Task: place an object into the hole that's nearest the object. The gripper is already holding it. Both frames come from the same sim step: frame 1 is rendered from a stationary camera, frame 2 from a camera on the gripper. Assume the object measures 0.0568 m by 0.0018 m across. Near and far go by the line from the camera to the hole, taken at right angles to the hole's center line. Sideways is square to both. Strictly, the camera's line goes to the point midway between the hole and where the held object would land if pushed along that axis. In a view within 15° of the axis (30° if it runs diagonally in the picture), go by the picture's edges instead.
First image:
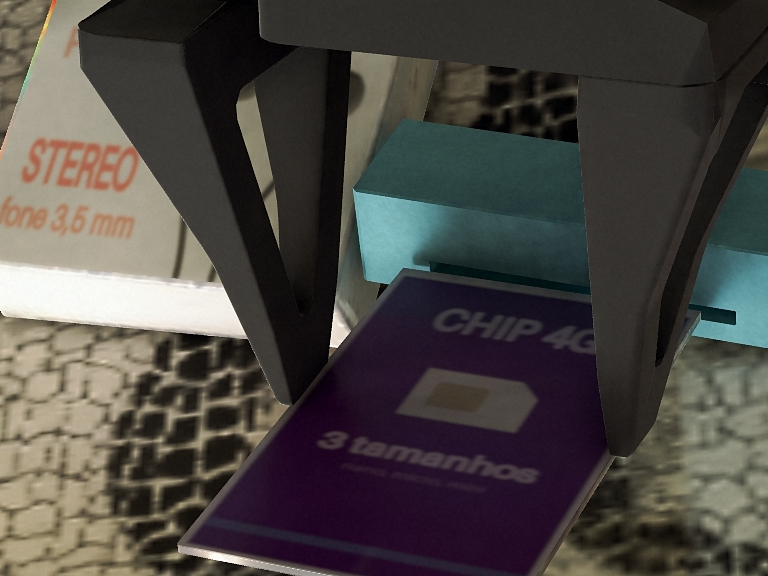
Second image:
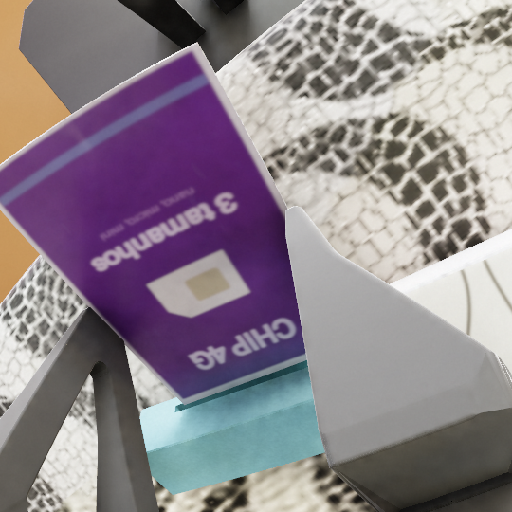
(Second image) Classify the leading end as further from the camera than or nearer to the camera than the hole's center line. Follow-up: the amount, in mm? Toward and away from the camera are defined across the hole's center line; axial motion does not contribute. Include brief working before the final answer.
The second image: leading end at (265, 373), hole at (254, 381)
The first image: leading end at (549, 293), hole at (579, 292)
Let g be the gap along the axis, d the offset away from the second image's camera, and s the offset to the right in the second image
s ≈ 4.1 mm
In the second image it looks 0.4 mm out along the axis: 0.77 g + 0.63 d - 0.01 s = 0.4
In the first image it looks -4.6 mm across the axis (right is positive): 0.76 d - 0.65 s = -4.6
Solving: g = 2.7 mm, d = -2.5 mm
So: Nearer, 2.5 mm

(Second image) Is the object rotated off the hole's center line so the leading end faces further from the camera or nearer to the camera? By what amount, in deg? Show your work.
Leading end at (265, 373)
50 mm back along its center line: (176, 253)
If it were straight, that would be at (178, 241)
The difference has a component of 7.7 px nearer to the camera
At about 1.52 px/mm, that's 7.7 / 1.52 = 5.1 mm
Its tail end leans asin(5.1 / 50) = 6° that way, so its leading end points further from the camera
So: Further, 6°

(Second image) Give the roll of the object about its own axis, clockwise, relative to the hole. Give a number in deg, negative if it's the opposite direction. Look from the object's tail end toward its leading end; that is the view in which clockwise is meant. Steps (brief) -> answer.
Across its leading end, its midline runs from (184, 402) to (353, 340)
Matched to the hole, that would run from (184, 401) to (354, 341)
So it's rolled about 1° anticlockwise
So: -1

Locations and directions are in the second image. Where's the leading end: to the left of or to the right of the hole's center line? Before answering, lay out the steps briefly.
Leading end at (265, 373), hole at (254, 381)
Gap along the axis ≈ 2.6 mm
Pushed straight in, it lands at (268, 378)
Its miss has a component of 13.4 px to the right
Scale that way ≈ 3.27 px/mm
Offset = 13.4 / 3.27 = 4.1 mm
So: Right
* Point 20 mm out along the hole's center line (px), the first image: (541, 358)
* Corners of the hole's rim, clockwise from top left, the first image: (429, 260), (735, 311), (736, 325), (430, 274)
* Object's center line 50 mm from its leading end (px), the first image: (444, 439)
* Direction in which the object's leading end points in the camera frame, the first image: [0.39, -0.48, 0.78]
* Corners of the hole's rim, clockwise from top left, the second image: (175, 405), (342, 347), (344, 354), (174, 412)
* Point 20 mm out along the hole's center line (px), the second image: (223, 336)
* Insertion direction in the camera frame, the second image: [0.41, 0.66, 0.63]
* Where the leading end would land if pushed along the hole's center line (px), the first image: (554, 284)

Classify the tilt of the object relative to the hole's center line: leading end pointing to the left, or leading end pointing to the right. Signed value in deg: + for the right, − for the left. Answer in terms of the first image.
3

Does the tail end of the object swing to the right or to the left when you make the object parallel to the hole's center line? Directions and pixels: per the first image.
Right
